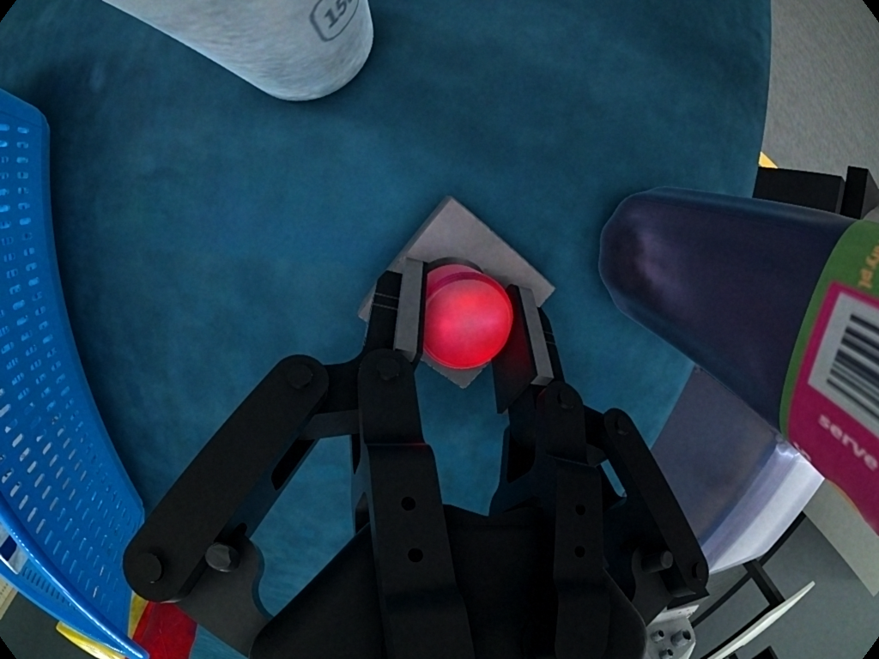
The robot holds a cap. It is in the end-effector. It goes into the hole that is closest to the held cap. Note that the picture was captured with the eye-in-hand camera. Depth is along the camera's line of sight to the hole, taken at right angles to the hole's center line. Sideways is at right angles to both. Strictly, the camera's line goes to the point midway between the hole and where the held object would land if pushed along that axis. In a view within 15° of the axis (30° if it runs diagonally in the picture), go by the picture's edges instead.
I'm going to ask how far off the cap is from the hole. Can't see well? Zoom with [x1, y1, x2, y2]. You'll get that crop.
[370, 220, 510, 360]
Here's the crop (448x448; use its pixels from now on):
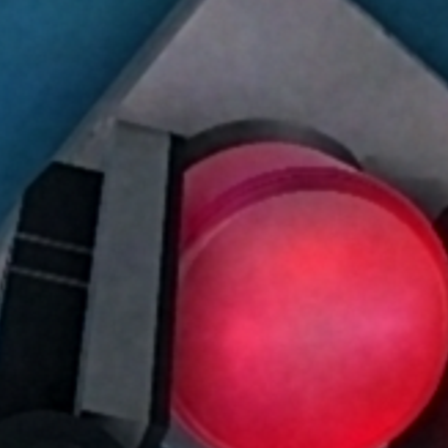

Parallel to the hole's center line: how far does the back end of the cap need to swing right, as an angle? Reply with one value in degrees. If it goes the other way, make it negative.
-6

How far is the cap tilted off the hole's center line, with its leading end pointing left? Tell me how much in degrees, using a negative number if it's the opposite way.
6
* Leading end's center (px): [267, 281]
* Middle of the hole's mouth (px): [258, 255]
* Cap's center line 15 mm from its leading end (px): [300, 317]
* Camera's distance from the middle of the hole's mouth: 13.5 cm
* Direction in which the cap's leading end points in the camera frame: [-0.17, -0.29, 0.94]
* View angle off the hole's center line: 19 degrees
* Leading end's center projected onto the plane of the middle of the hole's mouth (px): [257, 254]
